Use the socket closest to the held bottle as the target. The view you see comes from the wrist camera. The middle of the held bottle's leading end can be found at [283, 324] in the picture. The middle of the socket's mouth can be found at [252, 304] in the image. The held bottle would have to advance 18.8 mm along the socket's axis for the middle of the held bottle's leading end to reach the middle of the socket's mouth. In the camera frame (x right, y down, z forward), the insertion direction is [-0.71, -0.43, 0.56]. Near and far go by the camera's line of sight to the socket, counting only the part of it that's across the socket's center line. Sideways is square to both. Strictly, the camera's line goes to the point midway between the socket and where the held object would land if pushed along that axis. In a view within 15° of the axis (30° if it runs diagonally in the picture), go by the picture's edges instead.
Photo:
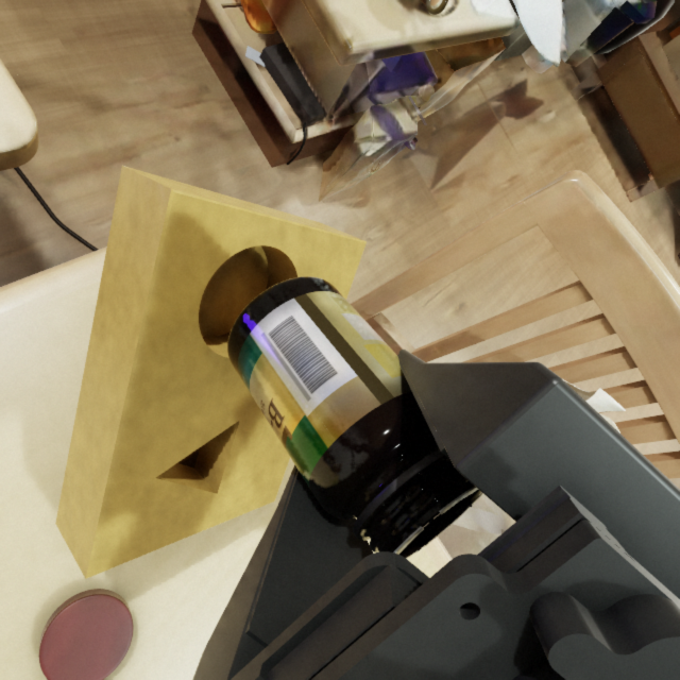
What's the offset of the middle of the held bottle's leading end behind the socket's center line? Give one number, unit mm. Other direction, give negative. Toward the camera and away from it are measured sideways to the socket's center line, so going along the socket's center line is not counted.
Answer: 0.3
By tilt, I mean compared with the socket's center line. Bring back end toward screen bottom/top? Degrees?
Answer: Toward screen top, 16°
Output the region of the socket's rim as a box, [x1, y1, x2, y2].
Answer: [198, 245, 298, 358]
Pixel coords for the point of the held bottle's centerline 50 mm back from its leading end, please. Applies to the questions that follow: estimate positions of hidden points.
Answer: [359, 424]
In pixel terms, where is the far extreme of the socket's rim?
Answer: [286, 325]
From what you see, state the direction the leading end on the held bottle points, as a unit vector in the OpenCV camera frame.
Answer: [-0.55, -0.65, 0.52]
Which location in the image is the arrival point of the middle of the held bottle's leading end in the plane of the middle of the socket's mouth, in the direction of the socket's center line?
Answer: [253, 305]
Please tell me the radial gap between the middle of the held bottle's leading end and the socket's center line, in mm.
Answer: 0.4 mm
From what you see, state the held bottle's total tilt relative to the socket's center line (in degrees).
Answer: 16 degrees
